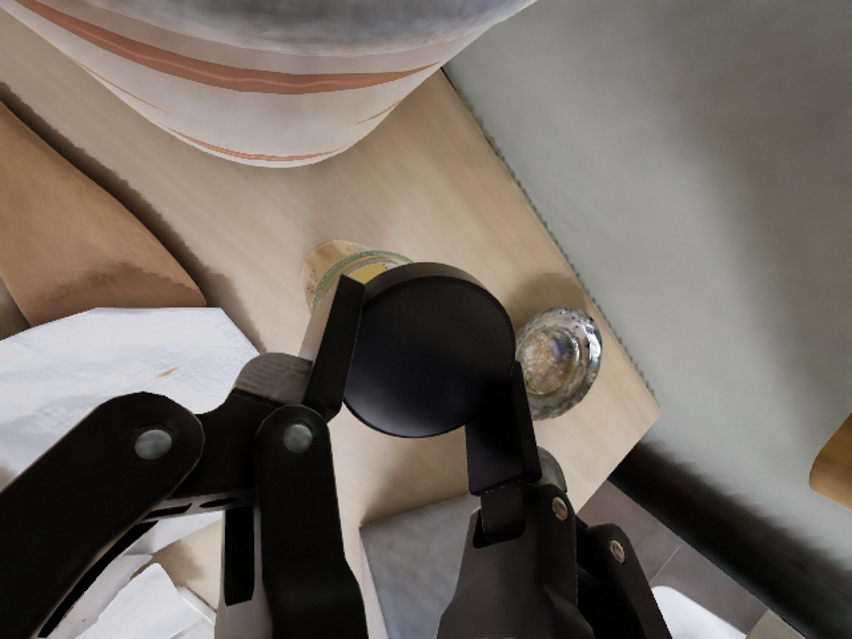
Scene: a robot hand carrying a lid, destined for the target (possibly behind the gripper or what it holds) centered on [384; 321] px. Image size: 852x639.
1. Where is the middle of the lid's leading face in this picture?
(420, 344)
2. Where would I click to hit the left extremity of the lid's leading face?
(332, 349)
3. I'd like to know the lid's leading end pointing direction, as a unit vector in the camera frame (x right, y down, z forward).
[-0.22, -0.41, 0.89]
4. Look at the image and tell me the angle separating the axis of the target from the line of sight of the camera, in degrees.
21.9°
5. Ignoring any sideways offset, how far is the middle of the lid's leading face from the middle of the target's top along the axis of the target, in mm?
25.4 mm
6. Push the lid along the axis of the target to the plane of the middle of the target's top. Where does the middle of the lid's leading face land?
(395, 322)
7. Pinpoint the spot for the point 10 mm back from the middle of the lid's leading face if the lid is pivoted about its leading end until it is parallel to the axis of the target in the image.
(433, 356)
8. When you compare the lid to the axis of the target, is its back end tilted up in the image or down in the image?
down
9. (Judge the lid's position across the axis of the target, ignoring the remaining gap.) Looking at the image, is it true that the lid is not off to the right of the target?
No
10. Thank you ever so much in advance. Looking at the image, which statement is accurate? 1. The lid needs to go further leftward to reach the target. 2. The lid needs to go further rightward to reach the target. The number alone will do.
1
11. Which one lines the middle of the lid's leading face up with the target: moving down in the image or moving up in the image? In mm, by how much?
up, 0.7 mm
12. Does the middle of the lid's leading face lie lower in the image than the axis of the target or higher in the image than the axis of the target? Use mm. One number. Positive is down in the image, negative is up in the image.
0.7
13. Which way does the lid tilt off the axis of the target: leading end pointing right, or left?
right
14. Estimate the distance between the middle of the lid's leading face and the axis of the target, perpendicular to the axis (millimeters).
4.2 mm
